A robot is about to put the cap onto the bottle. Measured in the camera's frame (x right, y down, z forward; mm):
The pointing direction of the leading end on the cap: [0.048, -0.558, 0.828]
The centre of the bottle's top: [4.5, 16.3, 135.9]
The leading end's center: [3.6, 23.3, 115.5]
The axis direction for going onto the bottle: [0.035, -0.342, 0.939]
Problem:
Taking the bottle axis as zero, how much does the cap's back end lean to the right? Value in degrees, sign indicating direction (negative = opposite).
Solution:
-1

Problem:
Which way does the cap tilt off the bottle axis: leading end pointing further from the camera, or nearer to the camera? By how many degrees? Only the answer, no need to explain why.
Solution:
14 deg nearer

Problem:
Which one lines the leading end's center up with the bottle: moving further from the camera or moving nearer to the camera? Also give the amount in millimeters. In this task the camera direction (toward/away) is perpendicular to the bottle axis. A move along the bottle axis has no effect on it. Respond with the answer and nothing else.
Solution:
0.4 mm further

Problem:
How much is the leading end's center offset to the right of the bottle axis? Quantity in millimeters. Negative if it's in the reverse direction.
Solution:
-0.1
